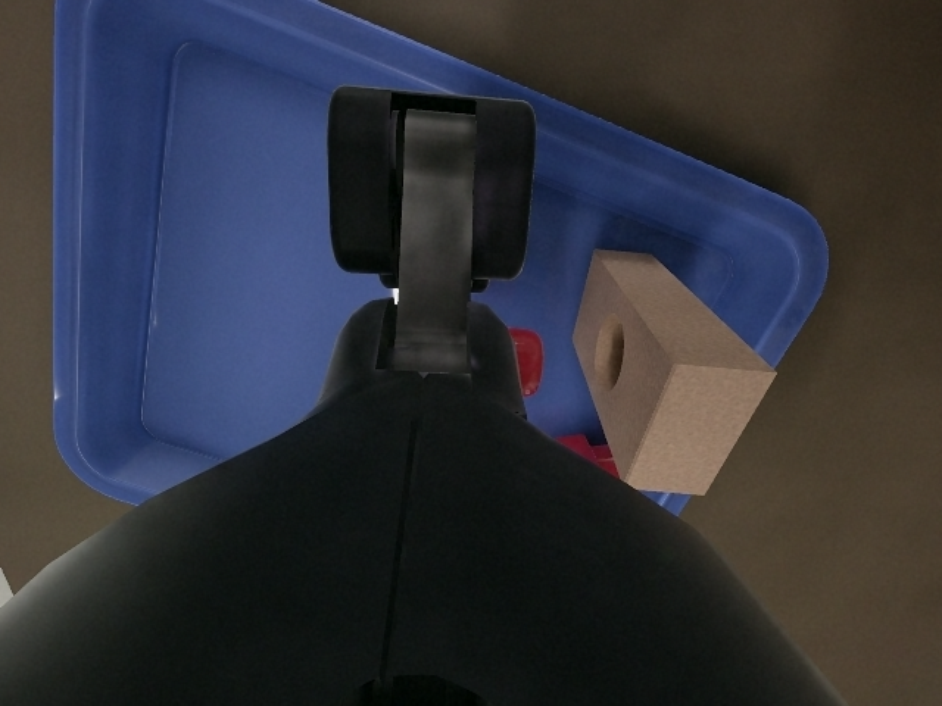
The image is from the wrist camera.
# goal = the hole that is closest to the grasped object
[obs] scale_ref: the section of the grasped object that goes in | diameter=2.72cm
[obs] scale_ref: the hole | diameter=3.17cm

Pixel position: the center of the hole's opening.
(608, 353)
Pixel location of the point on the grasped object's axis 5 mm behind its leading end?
(526, 363)
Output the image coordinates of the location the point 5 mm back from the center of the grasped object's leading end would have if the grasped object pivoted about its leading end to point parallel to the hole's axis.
(526, 363)
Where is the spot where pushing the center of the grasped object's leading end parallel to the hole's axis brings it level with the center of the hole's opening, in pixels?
(610, 370)
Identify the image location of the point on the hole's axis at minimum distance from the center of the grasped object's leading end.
(538, 347)
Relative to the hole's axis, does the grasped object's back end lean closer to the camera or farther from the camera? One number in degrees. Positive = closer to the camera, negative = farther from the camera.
+1
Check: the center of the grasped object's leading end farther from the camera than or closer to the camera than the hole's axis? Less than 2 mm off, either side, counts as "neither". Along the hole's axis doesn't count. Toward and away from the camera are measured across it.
Closer
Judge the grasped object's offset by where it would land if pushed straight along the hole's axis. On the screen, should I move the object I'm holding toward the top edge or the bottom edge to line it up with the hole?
top
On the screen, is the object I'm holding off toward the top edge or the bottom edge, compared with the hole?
bottom
